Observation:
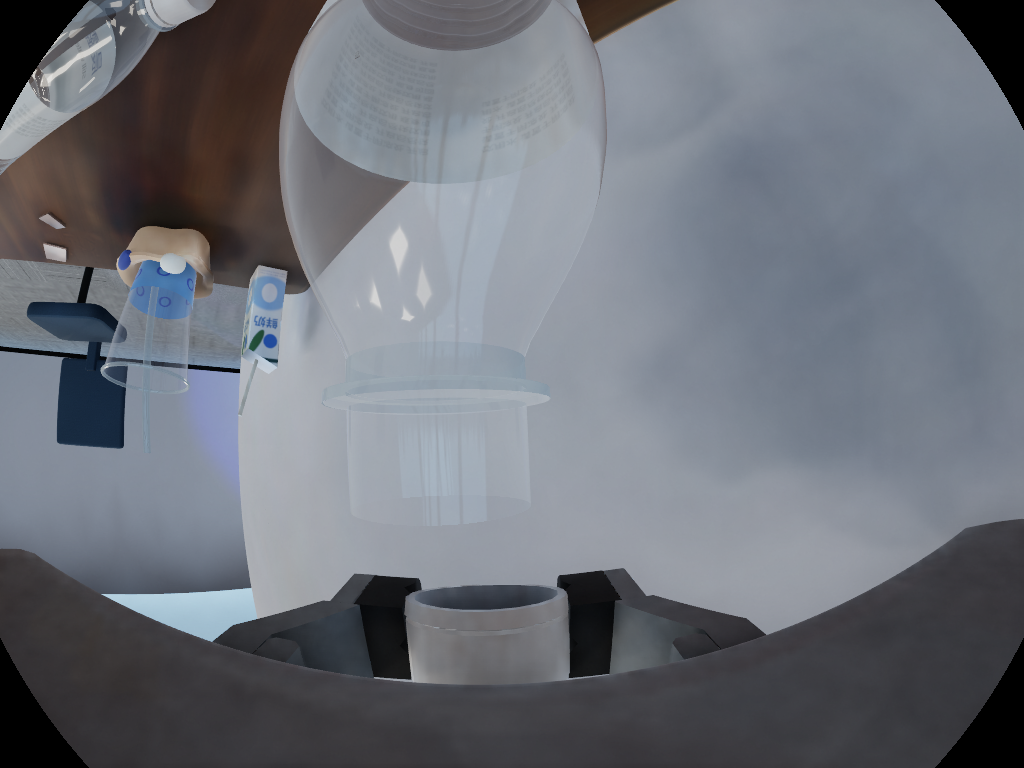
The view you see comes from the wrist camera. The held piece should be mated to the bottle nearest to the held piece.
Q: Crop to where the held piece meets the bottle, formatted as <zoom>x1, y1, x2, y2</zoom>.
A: <zoom>180, 310, 610, 740</zoom>
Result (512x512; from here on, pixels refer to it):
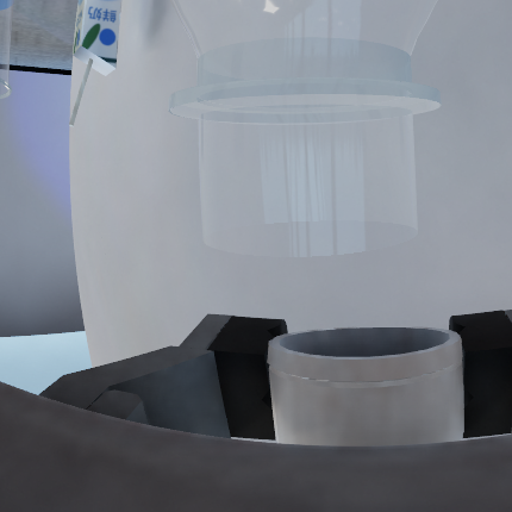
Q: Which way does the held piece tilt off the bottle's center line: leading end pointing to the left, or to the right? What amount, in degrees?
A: 2° right
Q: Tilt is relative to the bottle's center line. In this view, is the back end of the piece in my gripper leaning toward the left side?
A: Yes
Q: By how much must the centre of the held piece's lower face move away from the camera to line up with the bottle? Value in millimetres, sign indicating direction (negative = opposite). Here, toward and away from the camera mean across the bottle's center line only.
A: -15.6
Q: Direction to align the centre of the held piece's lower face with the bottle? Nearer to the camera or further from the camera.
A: Nearer
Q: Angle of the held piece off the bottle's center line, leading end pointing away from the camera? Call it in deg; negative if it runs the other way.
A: 12
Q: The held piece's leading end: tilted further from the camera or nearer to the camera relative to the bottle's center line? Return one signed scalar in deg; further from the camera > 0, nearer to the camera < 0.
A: 12
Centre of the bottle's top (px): x=305, y=116
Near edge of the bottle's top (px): x=294, y=100
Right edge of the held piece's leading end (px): x=459, y=332
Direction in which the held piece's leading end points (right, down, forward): [-0.05, -0.94, 0.35]
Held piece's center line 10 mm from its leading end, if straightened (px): x=368, y=391
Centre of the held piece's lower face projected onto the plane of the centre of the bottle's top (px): x=353, y=124
